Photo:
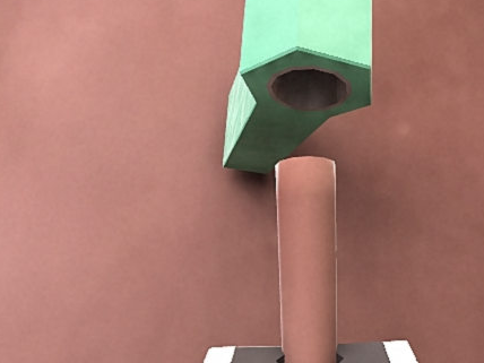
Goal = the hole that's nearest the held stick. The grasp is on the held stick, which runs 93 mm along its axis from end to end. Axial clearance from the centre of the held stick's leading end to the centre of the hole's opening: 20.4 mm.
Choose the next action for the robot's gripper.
Swing the held stick's back end 4° left and 4° closer to the camera, pivoting on its leading end. Shift the held stick 7.5 mm farther from the camera. Then push it straight in.
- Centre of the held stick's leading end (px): [305, 165]
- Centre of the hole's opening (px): [309, 90]
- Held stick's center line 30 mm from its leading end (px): [310, 321]
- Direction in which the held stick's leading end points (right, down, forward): [-0.03, -0.98, 0.17]
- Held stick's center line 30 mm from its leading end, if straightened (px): [299, 322]
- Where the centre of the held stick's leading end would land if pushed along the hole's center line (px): [309, 72]
